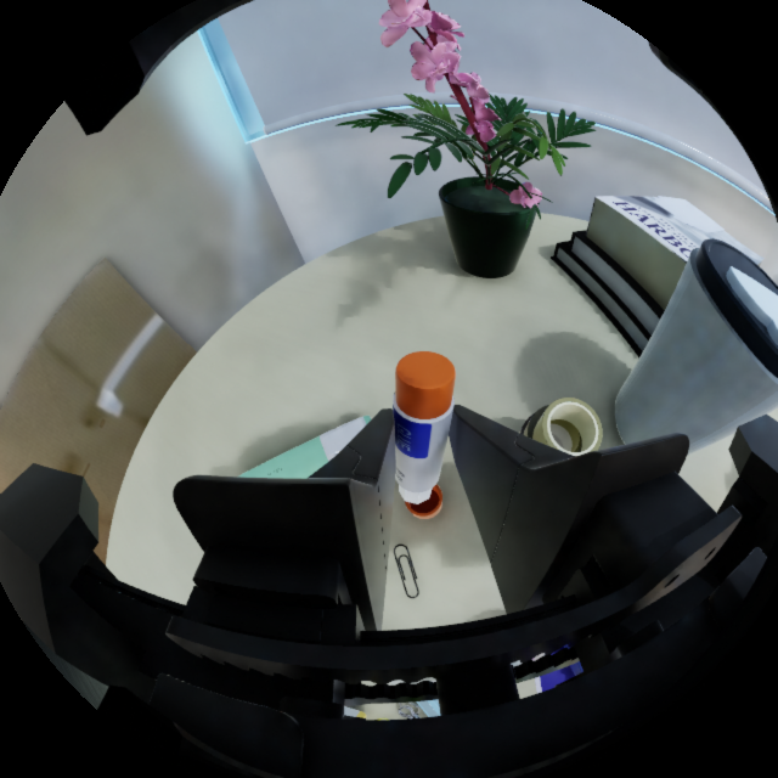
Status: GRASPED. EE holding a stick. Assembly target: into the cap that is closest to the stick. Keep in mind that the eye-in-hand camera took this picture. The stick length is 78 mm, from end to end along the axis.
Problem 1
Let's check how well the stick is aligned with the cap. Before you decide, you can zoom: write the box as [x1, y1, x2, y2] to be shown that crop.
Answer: [350, 400, 480, 530]
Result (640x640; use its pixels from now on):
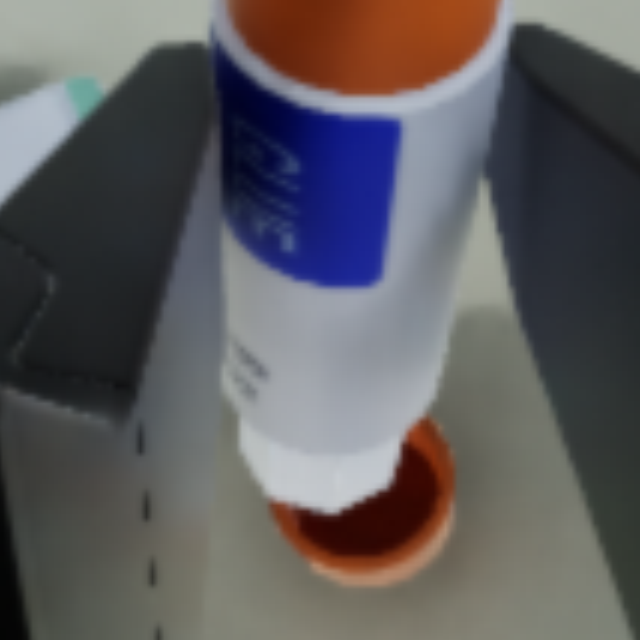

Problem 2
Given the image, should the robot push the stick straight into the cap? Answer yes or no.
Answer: No. Tilt the stick's back end 8° left and 15° down in the image, pivoting on its lower end. Shift the stick 3 mm right and 1 mm down in the image. Then push it straight in.

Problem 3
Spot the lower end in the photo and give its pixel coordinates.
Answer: [322, 439]

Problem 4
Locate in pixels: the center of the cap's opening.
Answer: [360, 480]

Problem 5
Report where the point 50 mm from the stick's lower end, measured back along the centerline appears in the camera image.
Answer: [350, 133]

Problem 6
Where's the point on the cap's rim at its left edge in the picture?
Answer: [279, 484]

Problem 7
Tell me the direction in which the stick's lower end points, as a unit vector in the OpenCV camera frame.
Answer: [0.03, 0.72, 0.69]

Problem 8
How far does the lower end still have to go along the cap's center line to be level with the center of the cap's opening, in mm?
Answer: Unclear from nearly end-on: about 9 to 27 mm. A side view would settle it.

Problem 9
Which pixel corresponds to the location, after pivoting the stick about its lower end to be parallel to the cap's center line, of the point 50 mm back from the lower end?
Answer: [262, 301]

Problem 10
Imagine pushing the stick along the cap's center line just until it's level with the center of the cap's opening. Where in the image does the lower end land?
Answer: [336, 471]
